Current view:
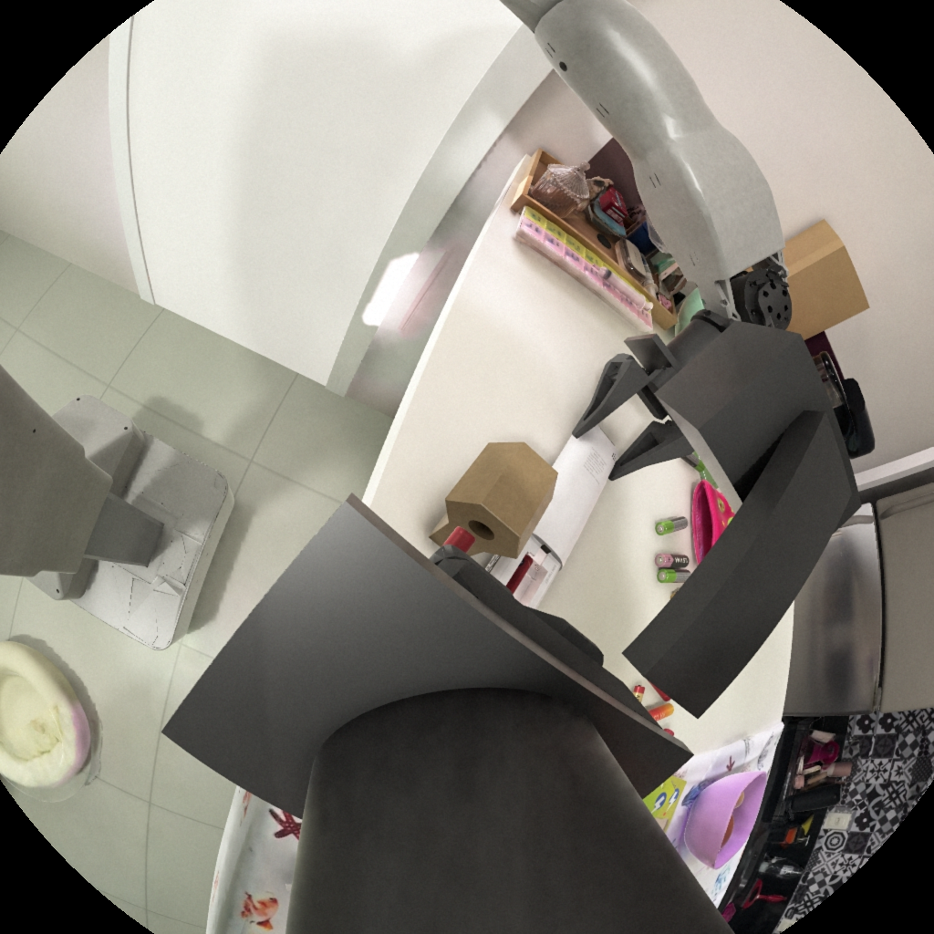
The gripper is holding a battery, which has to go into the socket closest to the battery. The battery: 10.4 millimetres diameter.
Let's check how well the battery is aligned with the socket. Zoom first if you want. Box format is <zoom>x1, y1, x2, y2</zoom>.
<zoom>410, 440, 530, 560</zoom>
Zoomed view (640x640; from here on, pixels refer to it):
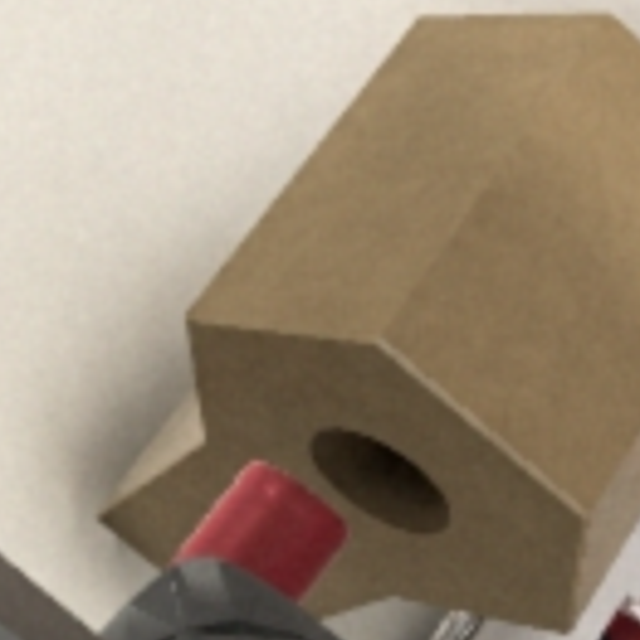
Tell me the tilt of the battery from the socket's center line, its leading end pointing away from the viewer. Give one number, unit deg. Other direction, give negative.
-13
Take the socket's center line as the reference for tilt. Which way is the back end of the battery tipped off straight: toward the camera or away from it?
The back end is tipped away from the camera.
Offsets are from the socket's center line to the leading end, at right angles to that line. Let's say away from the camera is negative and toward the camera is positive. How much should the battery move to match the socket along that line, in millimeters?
-24 mm
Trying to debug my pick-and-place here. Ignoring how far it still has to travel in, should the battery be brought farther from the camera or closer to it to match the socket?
Farther
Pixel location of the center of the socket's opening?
(379, 482)
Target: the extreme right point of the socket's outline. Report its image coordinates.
(447, 528)
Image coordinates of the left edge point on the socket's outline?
(311, 436)
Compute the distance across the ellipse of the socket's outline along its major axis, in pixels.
163 px
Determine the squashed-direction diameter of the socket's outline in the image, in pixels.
68 px
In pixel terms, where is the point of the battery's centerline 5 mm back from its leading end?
(267, 542)
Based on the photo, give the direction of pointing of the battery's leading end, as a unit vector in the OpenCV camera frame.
[0.60, -0.74, 0.30]
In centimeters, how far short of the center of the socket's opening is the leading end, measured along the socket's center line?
1.5 cm
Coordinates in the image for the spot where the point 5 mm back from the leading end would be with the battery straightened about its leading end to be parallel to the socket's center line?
(271, 540)
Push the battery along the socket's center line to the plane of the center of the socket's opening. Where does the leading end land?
(402, 355)
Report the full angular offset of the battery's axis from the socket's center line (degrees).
13°
